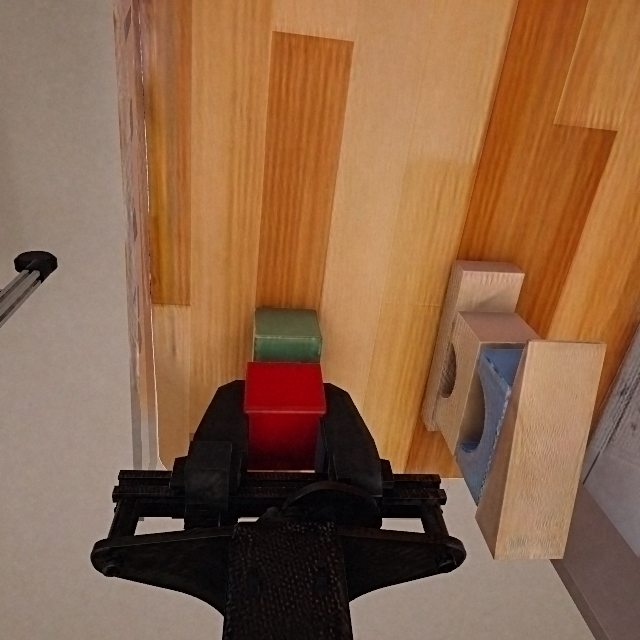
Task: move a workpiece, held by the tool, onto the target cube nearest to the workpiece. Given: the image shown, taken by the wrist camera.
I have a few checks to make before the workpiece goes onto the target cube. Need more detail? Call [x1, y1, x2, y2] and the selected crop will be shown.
[170, 270, 370, 470]
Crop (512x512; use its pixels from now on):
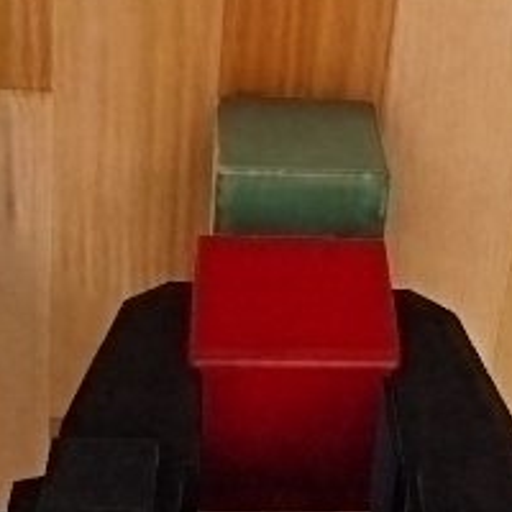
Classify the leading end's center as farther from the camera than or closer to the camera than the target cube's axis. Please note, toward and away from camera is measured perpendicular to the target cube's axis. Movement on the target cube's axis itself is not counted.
closer
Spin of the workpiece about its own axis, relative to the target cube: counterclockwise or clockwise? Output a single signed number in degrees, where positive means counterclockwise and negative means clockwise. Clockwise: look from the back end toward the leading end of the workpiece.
1
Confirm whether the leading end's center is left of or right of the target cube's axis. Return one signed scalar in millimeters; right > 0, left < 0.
-3
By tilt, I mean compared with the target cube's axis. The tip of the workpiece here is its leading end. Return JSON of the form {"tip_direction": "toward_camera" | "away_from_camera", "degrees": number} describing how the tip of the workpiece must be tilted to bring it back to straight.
{"tip_direction": "away_from_camera", "degrees": 3}
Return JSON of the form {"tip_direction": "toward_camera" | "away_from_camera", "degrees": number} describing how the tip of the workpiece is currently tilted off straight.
{"tip_direction": "toward_camera", "degrees": 3}
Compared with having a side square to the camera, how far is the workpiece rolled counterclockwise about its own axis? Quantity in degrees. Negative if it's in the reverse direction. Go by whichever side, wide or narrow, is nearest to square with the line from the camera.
-4
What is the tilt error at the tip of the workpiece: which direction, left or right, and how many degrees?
Right, 2°
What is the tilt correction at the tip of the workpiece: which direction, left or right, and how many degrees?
Left, 2°
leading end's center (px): (286, 311)
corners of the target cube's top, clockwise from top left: (214, 166), (392, 172), (376, 322), (207, 319)
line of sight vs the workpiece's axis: 38°
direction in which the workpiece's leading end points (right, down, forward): [-0.08, -0.51, 0.86]
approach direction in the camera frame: [-0.11, -0.45, 0.89]
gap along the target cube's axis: 22 mm
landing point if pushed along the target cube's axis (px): (281, 237)
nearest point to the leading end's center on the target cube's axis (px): (305, 322)
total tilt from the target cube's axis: 4°
